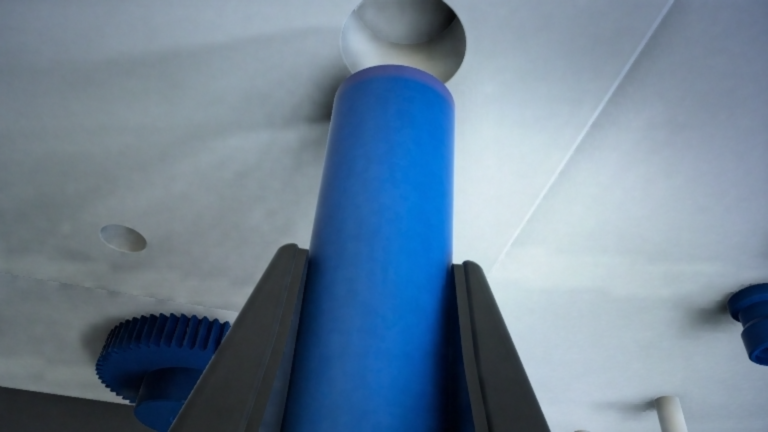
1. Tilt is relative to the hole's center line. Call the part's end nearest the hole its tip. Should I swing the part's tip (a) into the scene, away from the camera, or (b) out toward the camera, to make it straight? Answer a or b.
a

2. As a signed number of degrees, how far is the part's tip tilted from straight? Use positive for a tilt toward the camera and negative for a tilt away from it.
+8°

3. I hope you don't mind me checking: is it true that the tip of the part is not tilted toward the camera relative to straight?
No

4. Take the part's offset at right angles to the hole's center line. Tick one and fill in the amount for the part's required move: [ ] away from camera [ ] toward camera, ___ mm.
Toward camera, 4 mm
